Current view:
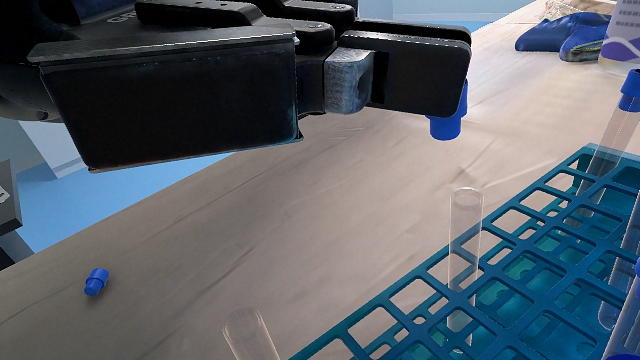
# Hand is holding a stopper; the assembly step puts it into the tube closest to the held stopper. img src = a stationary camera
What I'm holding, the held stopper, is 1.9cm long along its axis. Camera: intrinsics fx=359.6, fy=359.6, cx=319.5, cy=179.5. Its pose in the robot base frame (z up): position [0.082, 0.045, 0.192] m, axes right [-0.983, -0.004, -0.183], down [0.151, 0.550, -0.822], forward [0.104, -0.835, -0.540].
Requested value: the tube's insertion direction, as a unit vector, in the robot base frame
[0.00, 0.00, -1.00]
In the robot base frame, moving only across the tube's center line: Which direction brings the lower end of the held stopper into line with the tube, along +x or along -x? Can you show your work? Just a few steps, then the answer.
Move right ≈ 7.9 mm, along [-0.95, 0.31, 0.00]
Move farther from the camera ≈ 0.4 mm, along [-0.31, -0.95, 0.00]
x: 7.9 × -0.95 + 0.4 × -0.31 = -7.6 mm
So: -x
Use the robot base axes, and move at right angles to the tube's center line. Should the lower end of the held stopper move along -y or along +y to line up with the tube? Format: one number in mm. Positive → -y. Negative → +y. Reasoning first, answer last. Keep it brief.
Move right ≈ 7.9 mm, along [-0.95, 0.31, 0.00]
Move farther from the camera ≈ 0.4 mm, along [-0.31, -0.95, 0.00]
y: 7.9 × 0.31 + 0.4 × -0.95 = 2.1 mm
So: -2.1
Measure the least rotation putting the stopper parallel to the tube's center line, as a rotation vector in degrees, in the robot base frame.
[1, 0, 0]
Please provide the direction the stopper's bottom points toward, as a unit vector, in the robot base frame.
[0.00, -0.01, -1.00]
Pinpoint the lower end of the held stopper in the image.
(445, 134)
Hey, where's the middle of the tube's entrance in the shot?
(466, 196)
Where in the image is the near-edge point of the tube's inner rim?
(467, 204)
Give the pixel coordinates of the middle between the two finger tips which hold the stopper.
(463, 72)
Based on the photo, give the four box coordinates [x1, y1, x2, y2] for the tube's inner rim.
[453, 188, 481, 204]
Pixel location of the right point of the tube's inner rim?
(481, 197)
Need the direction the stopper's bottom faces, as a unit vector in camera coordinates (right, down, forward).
[0.18, 0.82, 0.55]
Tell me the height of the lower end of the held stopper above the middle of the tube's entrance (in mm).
26.8 mm
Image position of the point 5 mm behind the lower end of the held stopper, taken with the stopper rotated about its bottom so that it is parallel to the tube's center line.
(445, 121)
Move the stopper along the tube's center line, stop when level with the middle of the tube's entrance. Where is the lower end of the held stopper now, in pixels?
(444, 196)
